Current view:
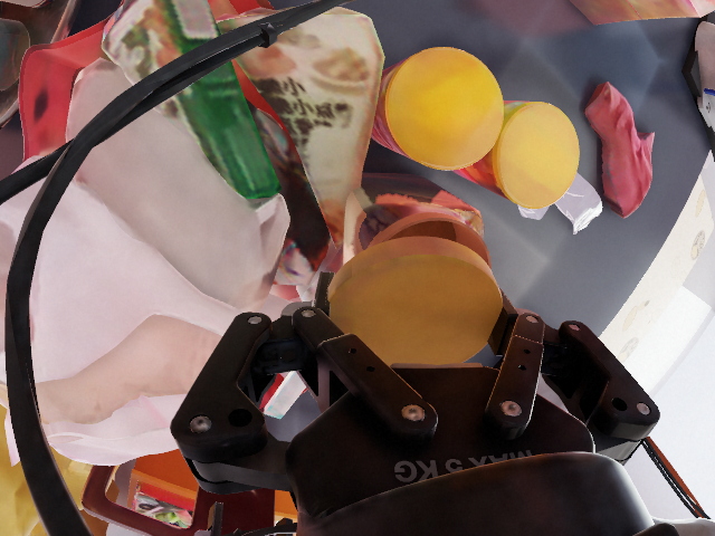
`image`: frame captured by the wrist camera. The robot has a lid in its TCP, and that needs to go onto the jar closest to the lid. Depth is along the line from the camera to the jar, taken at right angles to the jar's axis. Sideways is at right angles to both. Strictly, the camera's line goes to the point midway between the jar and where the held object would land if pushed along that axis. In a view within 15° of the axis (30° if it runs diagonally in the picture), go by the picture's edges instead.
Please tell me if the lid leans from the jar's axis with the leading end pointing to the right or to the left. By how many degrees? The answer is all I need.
right, 14°
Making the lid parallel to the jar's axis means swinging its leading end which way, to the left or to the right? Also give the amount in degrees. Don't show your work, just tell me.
left, 14°
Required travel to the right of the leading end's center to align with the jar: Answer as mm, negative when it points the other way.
13.5
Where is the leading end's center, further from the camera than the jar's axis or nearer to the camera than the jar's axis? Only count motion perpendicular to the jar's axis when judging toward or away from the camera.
nearer
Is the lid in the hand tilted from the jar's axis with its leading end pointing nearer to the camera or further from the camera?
nearer
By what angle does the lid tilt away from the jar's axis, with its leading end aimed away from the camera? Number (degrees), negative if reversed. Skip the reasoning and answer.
-6
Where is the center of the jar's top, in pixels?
x=429, y=284
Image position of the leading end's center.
x=412, y=309
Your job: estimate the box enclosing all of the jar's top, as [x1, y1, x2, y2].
[360, 217, 491, 339]
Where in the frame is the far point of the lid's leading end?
x=442, y=353
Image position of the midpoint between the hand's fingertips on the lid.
x=406, y=286
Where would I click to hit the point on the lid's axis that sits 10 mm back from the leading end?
x=414, y=326
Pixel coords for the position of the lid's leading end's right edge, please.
x=494, y=277
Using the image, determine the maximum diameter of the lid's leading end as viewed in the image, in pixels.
173 px
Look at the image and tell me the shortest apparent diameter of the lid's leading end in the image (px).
122 px
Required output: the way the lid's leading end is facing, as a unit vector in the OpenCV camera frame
[0.01, -0.62, 0.78]
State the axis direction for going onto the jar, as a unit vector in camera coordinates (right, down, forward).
[-0.14, -0.44, 0.89]
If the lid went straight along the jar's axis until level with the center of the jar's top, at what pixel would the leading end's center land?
x=399, y=284
